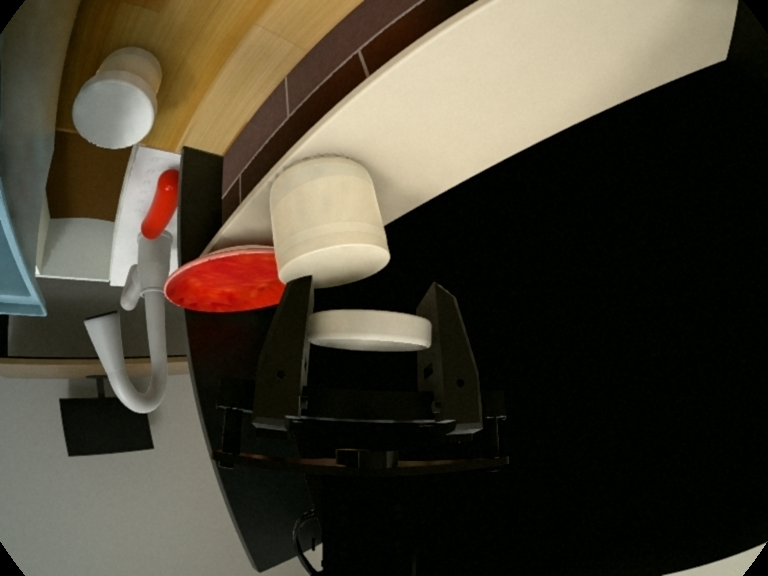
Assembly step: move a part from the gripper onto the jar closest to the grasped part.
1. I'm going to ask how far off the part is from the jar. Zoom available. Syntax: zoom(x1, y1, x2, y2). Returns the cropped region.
zoom(240, 140, 500, 400)
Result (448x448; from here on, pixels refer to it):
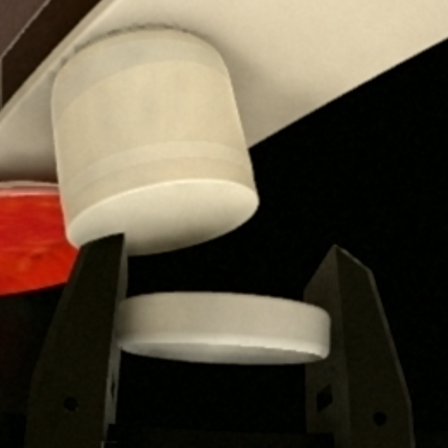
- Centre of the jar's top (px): (163, 224)
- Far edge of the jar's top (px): (172, 251)
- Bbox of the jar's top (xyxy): [67, 181, 259, 256]
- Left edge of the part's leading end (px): (119, 308)
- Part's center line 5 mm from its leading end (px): (222, 337)
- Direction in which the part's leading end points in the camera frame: [0.04, -0.96, 0.27]
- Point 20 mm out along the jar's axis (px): (182, 321)
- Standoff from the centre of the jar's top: 18.5 mm
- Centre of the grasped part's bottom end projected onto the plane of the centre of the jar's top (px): (205, 233)
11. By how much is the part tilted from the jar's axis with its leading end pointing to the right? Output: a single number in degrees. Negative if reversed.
15
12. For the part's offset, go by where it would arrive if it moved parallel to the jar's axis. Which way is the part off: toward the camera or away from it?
Away from the camera, 11.3 mm.
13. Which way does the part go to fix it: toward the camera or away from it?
Toward the camera, 11.3 mm.
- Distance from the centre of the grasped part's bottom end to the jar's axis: 14.0 mm
